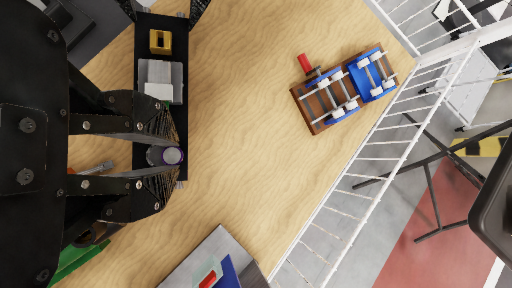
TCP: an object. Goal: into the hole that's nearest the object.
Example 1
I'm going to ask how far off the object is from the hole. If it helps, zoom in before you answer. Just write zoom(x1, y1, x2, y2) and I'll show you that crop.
zoom(120, 110, 220, 210)
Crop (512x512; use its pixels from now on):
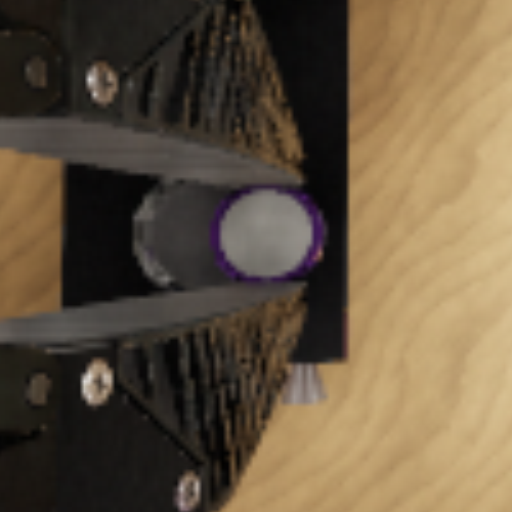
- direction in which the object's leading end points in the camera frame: [-0.27, 0.06, 0.96]
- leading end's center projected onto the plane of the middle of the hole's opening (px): (272, 234)
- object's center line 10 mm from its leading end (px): (266, 233)
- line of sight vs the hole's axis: 8°
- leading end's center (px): (271, 234)
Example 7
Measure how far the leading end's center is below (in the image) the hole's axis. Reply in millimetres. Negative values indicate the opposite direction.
0.2
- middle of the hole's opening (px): (203, 233)
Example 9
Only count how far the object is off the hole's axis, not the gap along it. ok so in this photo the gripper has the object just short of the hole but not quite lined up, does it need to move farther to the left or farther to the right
farther to the left
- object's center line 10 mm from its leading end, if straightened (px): (266, 235)
